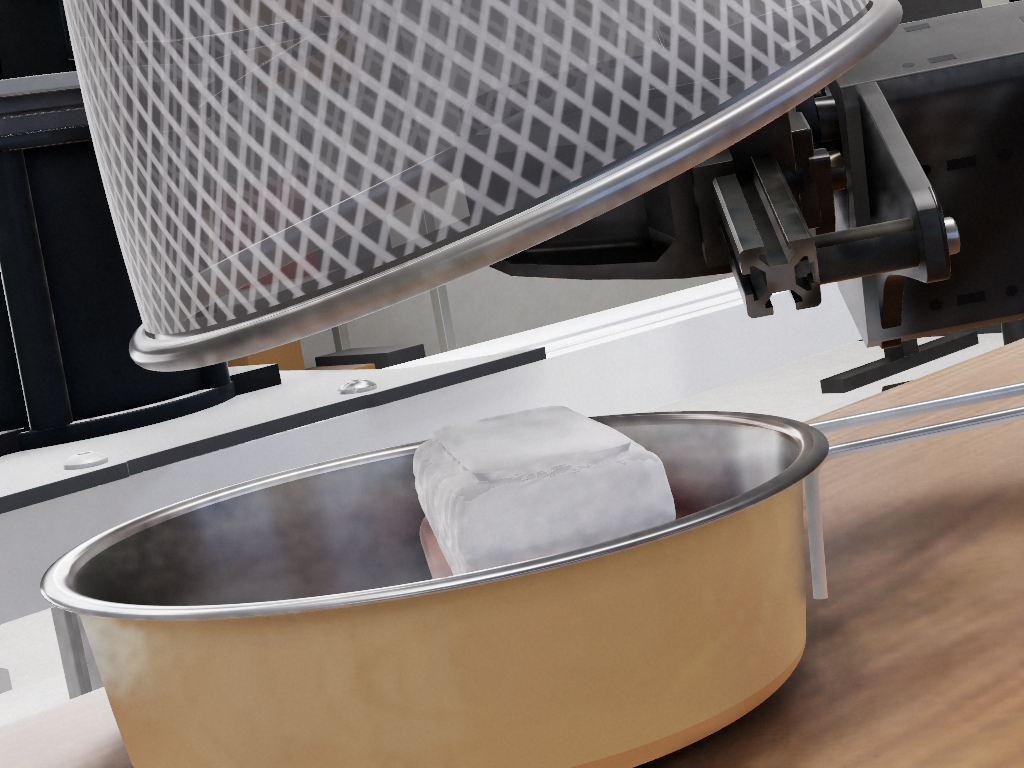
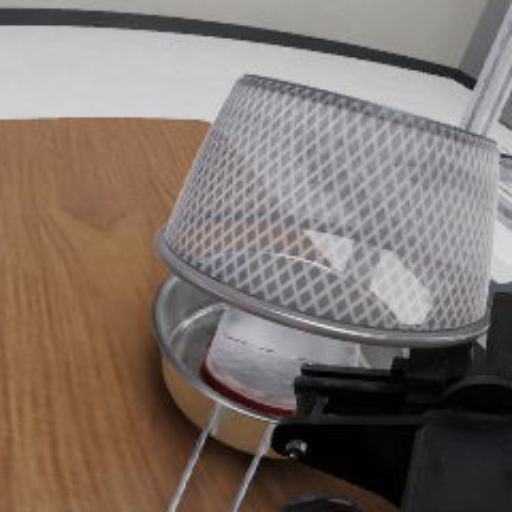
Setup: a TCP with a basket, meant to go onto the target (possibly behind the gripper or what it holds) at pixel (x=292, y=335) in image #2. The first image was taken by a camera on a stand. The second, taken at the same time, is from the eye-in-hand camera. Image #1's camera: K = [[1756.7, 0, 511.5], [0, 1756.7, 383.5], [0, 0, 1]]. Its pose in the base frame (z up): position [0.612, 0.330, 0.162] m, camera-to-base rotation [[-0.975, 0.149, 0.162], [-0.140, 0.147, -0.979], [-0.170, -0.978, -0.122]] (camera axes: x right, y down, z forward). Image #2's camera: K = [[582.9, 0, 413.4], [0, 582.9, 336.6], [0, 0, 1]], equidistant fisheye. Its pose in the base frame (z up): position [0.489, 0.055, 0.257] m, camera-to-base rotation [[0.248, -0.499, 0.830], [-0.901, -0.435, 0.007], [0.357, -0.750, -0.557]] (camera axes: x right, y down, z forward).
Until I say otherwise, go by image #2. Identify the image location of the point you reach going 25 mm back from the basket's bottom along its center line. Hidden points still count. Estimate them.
(345, 199)
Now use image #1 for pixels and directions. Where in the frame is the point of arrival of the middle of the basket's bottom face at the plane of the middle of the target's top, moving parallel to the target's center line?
(551, 424)
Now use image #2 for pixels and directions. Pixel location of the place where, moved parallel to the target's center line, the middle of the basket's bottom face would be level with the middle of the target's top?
(301, 346)
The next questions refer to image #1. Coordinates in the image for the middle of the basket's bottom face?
(512, 195)
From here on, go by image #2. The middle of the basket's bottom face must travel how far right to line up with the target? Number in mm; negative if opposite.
-4.2
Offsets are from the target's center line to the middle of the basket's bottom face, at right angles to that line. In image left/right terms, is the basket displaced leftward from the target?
No
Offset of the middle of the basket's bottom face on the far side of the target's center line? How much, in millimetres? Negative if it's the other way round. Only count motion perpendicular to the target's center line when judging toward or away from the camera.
-4.2
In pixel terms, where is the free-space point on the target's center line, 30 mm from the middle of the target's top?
(314, 268)
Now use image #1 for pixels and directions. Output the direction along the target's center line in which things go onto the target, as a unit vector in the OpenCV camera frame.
[0.17, 0.98, 0.12]
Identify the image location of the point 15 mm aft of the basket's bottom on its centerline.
(466, 93)
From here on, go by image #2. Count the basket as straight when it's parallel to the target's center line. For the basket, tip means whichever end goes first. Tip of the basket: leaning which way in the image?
Right
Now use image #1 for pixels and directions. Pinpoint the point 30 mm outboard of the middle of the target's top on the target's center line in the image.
(487, 216)
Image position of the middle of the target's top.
(525, 434)
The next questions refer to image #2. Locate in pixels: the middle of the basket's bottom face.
(325, 272)
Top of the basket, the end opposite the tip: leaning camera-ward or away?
Away
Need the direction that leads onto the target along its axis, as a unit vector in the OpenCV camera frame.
[-0.36, 0.75, 0.56]
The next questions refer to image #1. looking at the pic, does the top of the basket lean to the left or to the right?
left
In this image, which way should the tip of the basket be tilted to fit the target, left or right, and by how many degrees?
Left, 15 degrees
